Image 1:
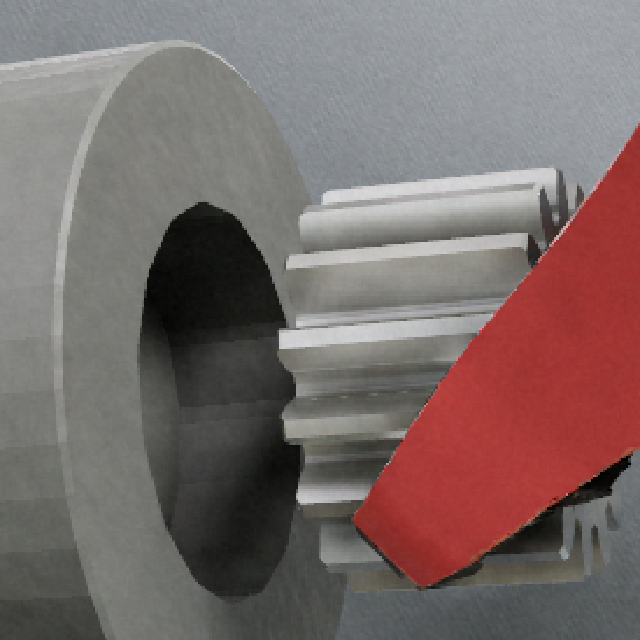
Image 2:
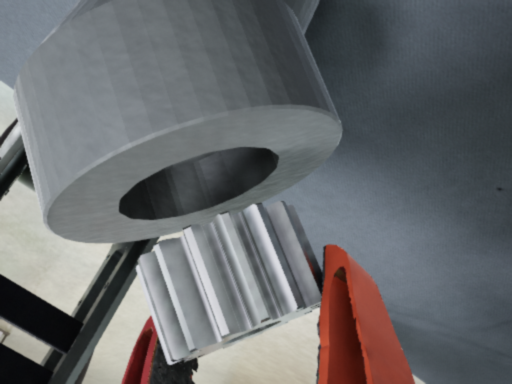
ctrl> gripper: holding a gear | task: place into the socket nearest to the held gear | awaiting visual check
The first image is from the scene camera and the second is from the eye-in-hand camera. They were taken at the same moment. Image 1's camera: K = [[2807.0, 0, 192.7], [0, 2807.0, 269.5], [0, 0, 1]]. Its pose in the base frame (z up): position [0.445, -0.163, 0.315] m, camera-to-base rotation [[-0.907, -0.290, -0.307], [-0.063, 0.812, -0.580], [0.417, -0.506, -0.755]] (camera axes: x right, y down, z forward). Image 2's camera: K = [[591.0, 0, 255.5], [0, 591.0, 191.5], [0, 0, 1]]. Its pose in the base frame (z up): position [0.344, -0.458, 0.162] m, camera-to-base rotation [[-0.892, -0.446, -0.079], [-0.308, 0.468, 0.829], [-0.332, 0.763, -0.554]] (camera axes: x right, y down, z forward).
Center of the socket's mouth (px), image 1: [224, 401]
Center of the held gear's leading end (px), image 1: [345, 390]
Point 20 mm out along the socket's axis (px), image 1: [399, 386]
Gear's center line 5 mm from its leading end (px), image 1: [390, 387]
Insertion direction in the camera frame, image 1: [-0.91, 0.10, 0.40]
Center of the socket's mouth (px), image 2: [200, 186]
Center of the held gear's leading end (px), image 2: [216, 237]
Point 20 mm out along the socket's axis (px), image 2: [224, 258]
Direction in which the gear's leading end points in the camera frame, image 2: [-0.36, -0.89, 0.27]
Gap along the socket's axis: 14.1 mm
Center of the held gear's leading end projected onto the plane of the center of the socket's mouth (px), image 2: [199, 187]
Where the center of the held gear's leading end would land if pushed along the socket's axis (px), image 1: [223, 401]
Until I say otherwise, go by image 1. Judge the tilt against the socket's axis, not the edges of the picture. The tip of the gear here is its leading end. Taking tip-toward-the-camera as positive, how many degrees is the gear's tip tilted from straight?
2 degrees
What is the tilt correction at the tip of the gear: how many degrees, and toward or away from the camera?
2° away from the camera
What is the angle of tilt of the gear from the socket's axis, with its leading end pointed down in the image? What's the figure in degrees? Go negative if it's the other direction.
-1
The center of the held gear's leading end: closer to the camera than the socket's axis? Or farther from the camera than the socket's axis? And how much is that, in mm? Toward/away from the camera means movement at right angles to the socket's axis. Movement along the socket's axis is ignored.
Closer, 0.4 mm
